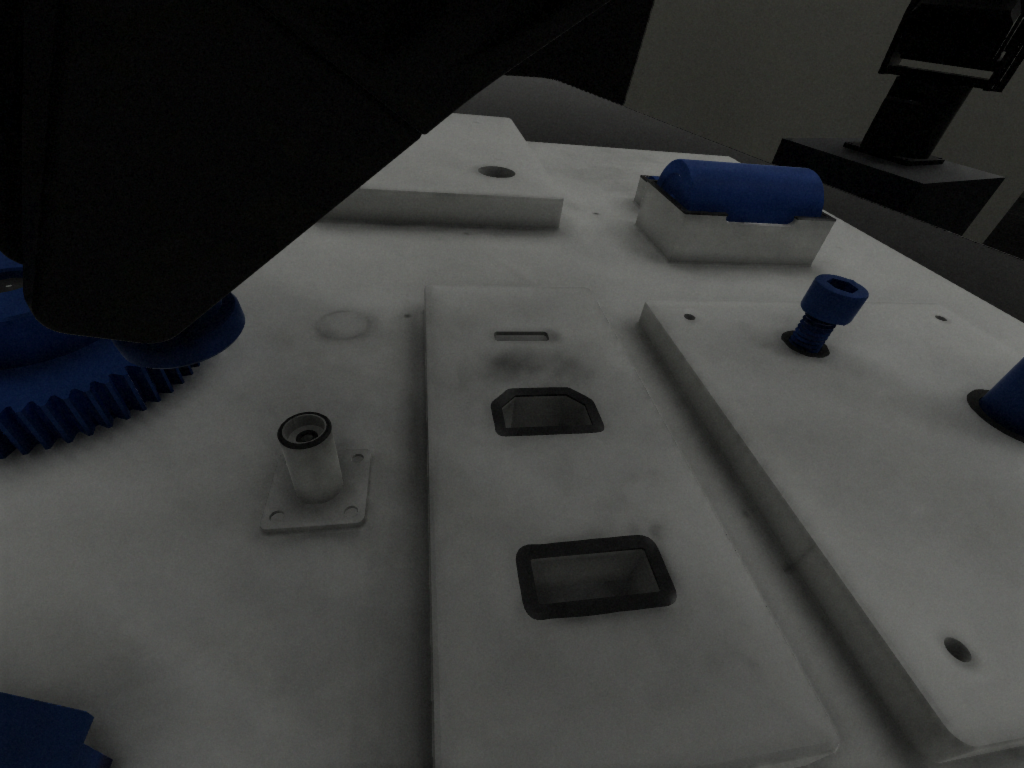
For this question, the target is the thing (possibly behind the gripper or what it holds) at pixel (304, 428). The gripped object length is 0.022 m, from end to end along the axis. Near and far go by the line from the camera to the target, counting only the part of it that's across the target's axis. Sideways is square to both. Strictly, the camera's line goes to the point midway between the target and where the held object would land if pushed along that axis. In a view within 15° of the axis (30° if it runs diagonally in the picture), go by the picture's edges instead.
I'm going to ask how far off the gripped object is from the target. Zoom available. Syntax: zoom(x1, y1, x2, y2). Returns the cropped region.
zoom(40, 280, 360, 600)
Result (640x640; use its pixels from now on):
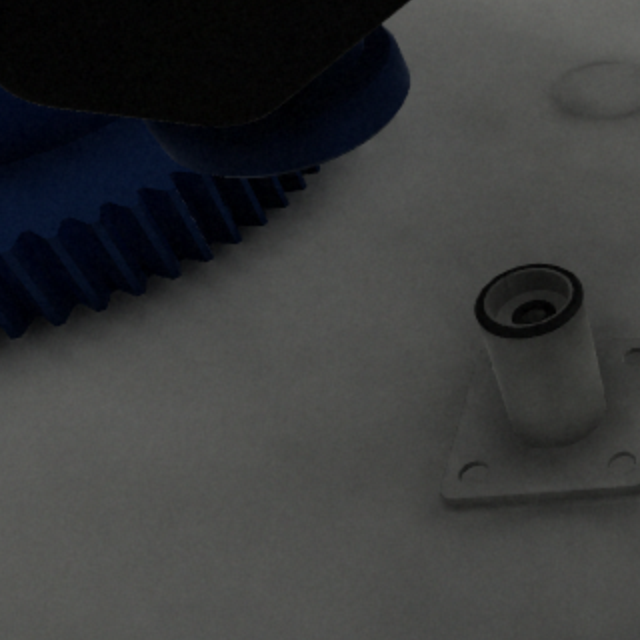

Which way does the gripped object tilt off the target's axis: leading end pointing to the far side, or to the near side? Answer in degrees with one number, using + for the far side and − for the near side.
+2
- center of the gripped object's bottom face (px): (294, 107)
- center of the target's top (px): (528, 296)
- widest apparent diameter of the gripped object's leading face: 256 px
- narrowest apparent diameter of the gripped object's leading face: 124 px
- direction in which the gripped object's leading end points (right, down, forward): [-0.04, 0.71, 0.71]
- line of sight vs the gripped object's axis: 58°
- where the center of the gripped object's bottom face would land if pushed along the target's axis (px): (383, 319)
